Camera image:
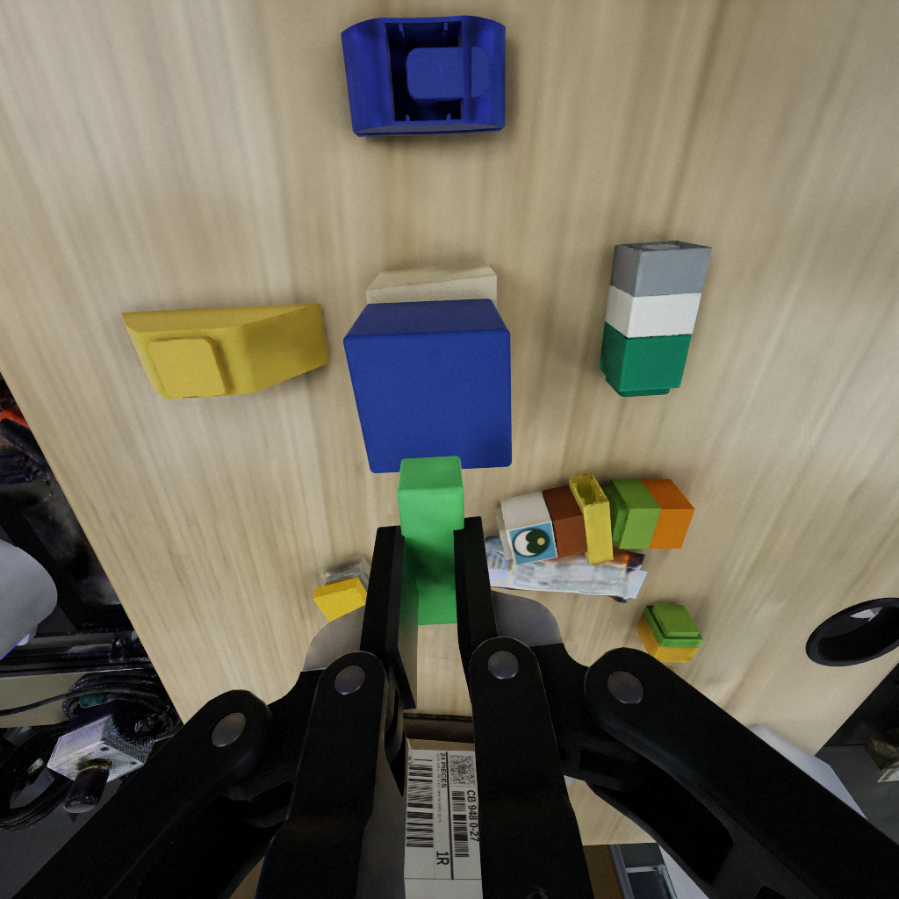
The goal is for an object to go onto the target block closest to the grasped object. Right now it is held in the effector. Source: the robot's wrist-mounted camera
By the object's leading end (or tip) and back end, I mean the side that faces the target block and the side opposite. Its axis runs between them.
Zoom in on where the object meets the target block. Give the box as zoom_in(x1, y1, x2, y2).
zoom_in(240, 230, 720, 710)
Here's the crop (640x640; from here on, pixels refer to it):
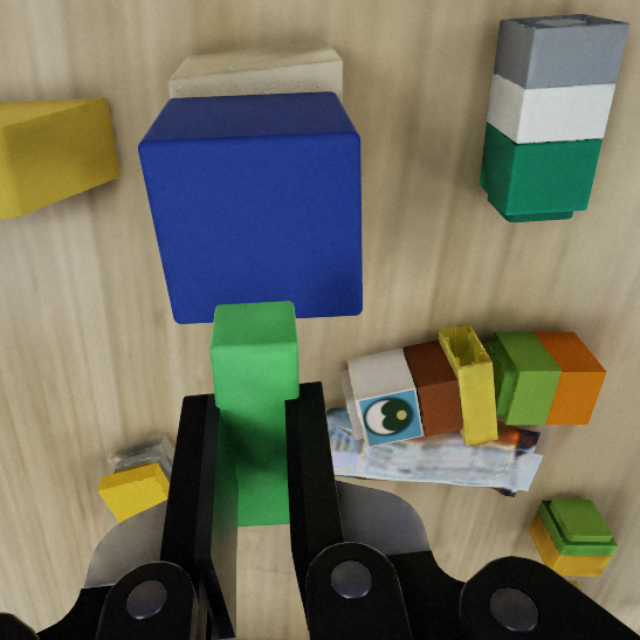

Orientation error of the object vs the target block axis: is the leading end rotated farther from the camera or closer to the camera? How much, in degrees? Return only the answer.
0°

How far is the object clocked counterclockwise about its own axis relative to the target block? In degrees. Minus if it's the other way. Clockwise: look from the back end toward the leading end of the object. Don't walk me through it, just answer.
-3

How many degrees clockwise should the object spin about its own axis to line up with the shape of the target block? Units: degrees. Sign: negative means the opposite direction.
-3

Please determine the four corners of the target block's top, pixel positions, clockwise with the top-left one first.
(135, 145), (361, 123), (363, 317), (175, 334)

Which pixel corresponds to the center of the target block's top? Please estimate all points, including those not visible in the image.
(259, 239)

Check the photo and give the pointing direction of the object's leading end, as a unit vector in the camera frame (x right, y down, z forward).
[-0.04, -0.51, 0.86]

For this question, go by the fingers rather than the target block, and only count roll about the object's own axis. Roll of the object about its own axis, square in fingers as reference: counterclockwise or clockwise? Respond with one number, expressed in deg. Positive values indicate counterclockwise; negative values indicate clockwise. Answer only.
-5

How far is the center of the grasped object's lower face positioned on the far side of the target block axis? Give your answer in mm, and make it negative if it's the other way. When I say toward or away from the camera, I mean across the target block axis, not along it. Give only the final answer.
22

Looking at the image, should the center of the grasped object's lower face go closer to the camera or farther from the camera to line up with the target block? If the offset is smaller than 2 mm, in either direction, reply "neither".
closer

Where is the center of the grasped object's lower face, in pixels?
(260, 396)

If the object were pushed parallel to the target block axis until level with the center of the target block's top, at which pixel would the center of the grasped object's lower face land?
(258, 311)

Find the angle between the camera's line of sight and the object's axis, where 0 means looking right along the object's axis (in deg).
40

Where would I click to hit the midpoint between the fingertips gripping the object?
(260, 424)

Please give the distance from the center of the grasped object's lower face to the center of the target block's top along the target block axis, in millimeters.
34

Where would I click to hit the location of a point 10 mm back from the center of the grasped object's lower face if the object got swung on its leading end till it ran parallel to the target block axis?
(260, 428)

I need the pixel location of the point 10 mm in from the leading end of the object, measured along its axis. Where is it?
(260, 428)
